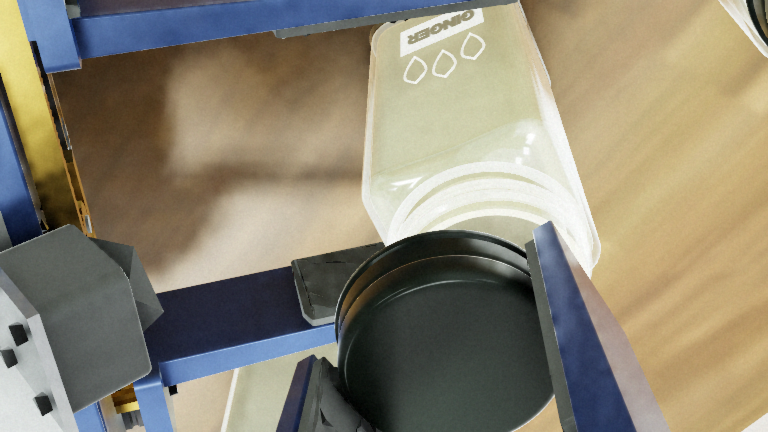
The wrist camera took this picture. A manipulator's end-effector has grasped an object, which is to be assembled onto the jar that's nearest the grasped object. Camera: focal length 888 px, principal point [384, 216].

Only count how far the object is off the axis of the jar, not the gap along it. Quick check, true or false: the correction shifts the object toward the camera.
True

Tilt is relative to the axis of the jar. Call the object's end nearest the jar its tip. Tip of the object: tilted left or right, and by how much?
Left by 2°

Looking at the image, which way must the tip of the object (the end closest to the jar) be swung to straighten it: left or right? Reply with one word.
right

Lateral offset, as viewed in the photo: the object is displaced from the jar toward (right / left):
Left

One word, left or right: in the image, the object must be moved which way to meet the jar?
right

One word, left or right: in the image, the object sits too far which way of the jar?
left
